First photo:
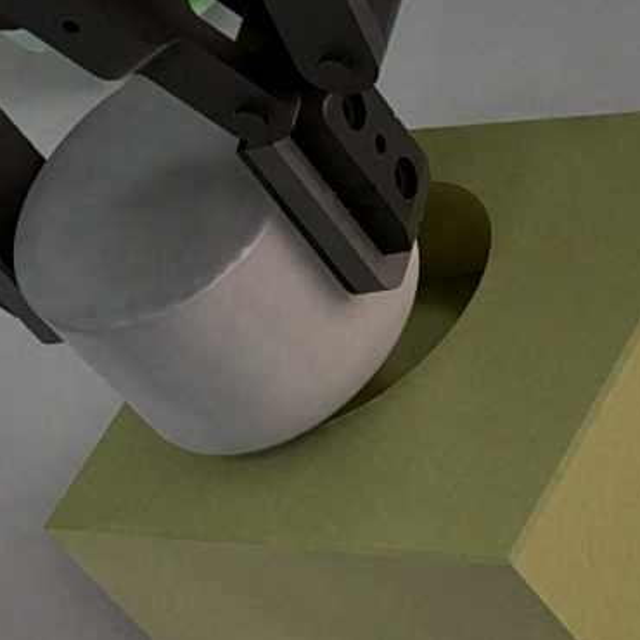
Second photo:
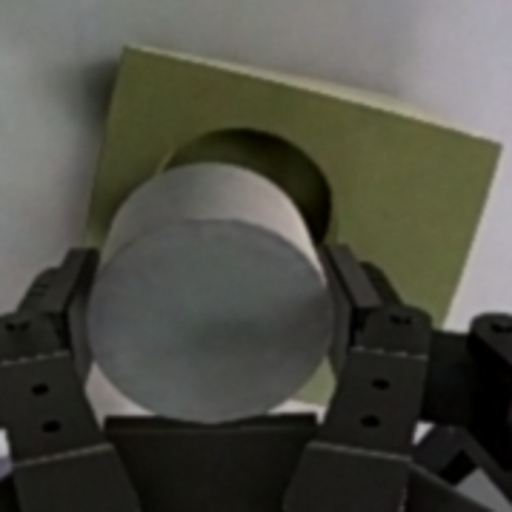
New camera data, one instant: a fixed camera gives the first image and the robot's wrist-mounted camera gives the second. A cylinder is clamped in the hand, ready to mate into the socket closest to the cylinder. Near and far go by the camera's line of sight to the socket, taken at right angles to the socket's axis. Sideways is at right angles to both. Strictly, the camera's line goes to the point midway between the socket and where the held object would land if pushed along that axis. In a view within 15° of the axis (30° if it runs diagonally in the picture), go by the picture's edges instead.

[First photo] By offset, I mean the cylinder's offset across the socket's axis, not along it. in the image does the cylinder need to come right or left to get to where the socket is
right
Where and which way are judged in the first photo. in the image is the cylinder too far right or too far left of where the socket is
too far left
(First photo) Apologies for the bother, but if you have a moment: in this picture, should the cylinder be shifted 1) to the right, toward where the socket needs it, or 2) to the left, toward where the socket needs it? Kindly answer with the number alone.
1
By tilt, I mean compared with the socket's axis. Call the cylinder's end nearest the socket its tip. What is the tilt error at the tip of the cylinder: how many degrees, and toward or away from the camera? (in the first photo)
10° away from the camera
